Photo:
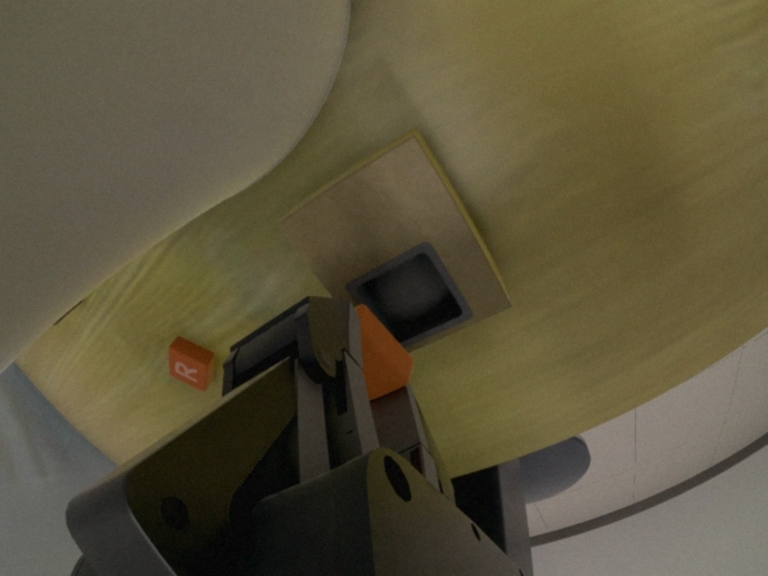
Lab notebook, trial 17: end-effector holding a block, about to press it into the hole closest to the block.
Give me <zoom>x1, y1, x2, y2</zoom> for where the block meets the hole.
<zoom>210, 160, 540, 490</zoom>
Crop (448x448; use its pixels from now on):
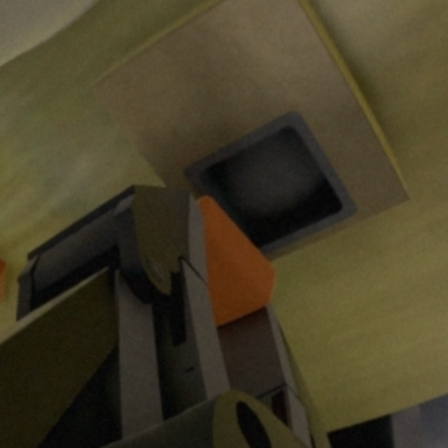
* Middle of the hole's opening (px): [271, 191]
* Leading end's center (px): [204, 255]
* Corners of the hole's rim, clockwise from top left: [195, 174], [291, 122], [345, 209], [253, 250]
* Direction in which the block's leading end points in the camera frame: [0.20, -0.47, 0.86]
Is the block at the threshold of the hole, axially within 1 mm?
No
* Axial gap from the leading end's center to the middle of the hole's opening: 20.2 mm
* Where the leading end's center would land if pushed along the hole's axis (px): [214, 214]
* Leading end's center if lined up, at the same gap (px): [268, 231]
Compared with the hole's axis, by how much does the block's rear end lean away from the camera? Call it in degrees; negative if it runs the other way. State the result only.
-0.7
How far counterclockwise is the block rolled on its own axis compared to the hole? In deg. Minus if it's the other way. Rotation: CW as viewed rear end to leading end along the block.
6.8
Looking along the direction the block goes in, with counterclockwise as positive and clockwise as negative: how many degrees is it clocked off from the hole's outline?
6.8°
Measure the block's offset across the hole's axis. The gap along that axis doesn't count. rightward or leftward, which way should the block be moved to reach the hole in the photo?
rightward
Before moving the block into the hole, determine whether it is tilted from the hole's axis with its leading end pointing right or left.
Right
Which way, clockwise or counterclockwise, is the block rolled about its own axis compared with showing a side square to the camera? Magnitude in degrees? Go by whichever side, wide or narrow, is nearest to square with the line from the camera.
Clockwise, 31.0°
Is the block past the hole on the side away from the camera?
Yes
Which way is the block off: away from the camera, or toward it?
away
